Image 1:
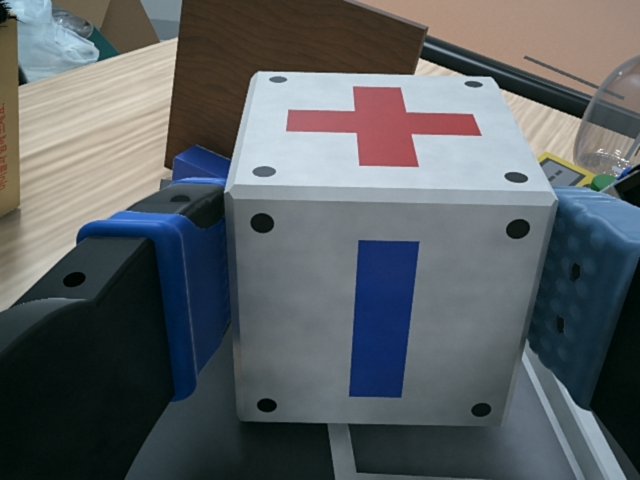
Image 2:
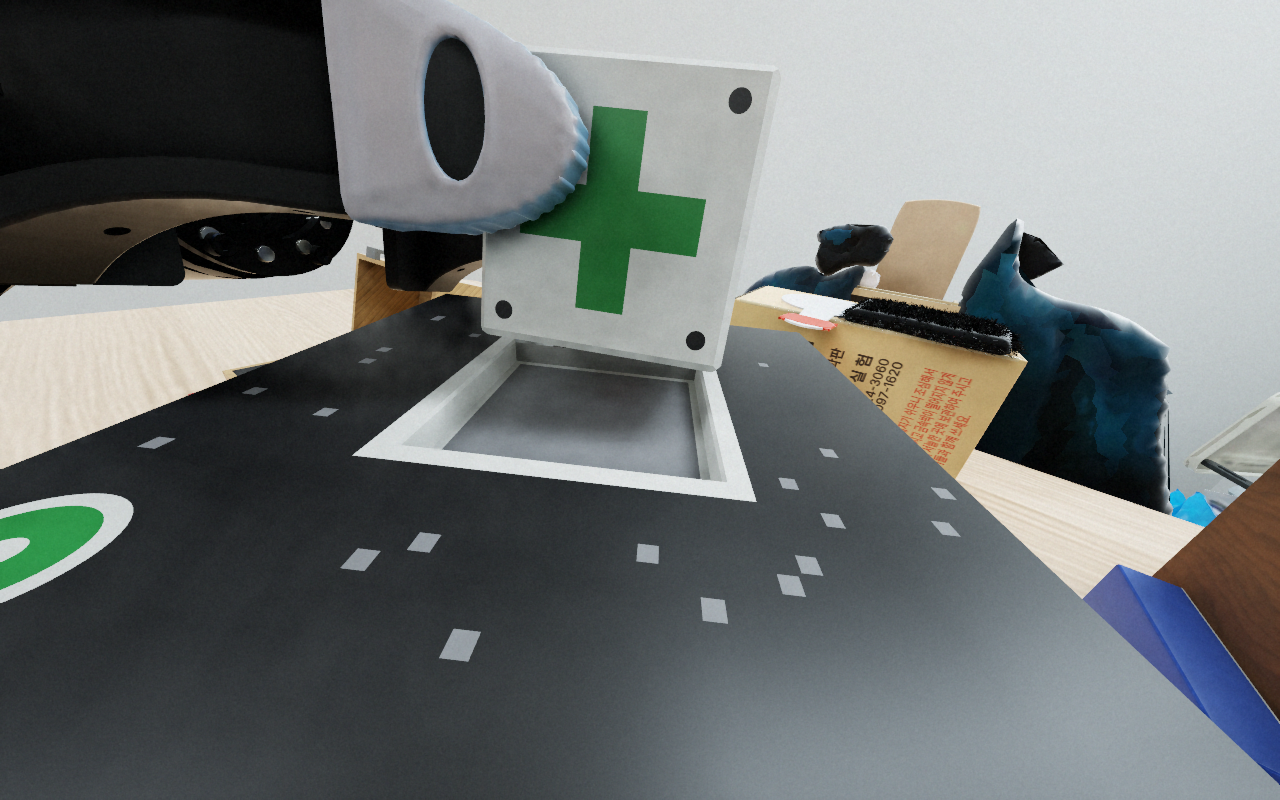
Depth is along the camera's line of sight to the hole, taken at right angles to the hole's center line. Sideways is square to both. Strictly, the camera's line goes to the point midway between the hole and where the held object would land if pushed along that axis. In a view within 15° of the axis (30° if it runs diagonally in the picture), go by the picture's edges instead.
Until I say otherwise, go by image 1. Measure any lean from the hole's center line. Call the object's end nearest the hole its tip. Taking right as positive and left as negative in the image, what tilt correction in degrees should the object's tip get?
-11°
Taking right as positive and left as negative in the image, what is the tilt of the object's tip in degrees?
11°
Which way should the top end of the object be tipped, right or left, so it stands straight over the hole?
It should be tipped right.
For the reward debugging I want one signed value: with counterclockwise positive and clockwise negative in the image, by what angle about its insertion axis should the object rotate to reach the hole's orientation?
7°
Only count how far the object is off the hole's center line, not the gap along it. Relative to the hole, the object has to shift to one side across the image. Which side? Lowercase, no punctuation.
right
